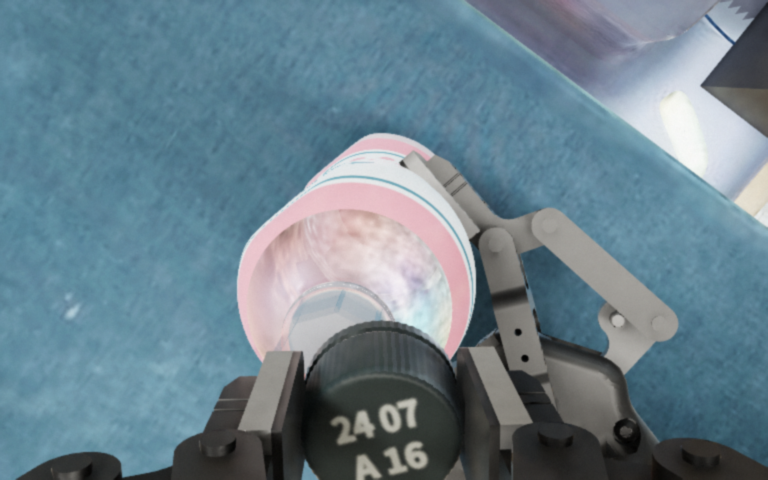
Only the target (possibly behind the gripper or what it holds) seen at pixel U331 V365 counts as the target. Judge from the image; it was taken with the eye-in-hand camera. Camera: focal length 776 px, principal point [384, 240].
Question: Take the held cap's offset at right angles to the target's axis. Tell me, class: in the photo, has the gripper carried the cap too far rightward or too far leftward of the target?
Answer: It has carried it too far rightward.
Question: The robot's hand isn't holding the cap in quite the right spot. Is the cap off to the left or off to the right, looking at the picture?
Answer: It's off to the right.
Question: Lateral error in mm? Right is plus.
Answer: 11.0 mm
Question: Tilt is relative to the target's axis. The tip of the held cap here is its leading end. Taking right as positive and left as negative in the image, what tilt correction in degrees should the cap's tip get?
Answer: 6°
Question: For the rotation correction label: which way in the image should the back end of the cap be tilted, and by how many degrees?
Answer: Left, 6°
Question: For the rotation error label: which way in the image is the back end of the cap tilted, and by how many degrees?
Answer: Right, 6°
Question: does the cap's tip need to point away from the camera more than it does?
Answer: yes
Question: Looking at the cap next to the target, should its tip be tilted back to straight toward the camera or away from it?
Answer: Its tip should be tilted back away from the camera.
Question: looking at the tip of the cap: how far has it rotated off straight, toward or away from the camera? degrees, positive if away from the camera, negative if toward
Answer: -7°
